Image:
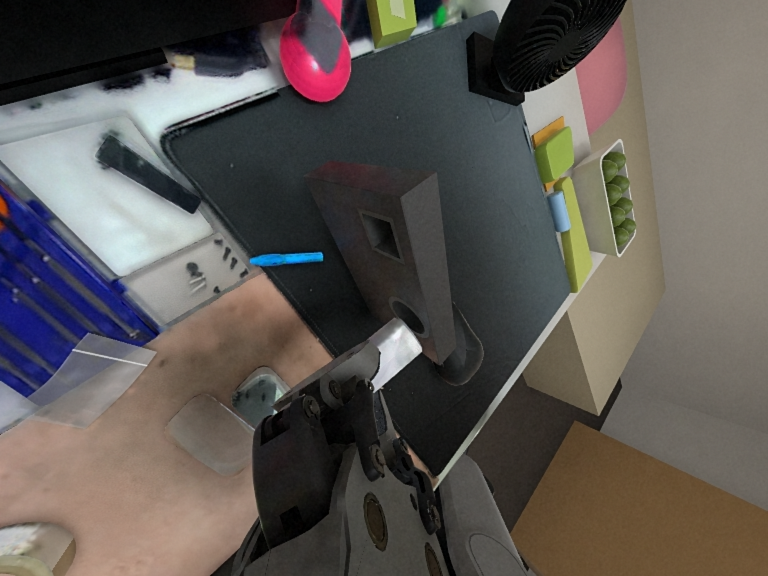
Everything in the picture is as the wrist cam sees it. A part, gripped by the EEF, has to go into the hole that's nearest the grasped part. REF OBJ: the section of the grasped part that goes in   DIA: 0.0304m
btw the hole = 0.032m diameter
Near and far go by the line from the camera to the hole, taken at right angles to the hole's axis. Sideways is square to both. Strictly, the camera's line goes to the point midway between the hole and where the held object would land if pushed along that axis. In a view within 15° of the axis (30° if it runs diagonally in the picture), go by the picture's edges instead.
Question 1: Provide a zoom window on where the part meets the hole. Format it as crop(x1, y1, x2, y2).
crop(390, 280, 490, 380)
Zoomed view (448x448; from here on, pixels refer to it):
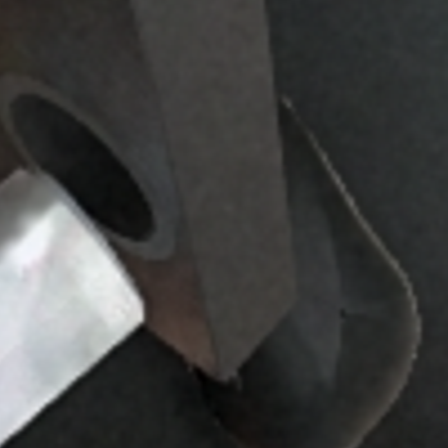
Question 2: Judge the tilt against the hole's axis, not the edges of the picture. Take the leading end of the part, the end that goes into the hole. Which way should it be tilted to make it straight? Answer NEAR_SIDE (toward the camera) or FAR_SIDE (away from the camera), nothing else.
FAR_SIDE
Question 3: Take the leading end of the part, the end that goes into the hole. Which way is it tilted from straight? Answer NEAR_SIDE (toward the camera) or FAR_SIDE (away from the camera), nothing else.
NEAR_SIDE
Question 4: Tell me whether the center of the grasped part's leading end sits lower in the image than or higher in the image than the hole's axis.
Lower
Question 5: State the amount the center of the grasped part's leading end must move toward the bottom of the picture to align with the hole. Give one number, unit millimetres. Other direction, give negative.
-8.5
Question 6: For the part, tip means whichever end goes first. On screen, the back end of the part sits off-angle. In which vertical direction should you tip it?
Down
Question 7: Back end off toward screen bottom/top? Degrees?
Toward screen top, 5°
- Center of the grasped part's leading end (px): (89, 233)
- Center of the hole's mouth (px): (79, 168)
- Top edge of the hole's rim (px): (10, 98)
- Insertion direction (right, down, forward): [0.71, -0.62, 0.34]
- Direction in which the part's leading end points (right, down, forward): [0.78, -0.60, 0.18]
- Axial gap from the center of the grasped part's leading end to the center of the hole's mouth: 6.5 mm
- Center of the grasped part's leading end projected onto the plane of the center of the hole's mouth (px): (116, 206)
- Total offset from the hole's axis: 8.5 mm
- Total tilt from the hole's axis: 10°
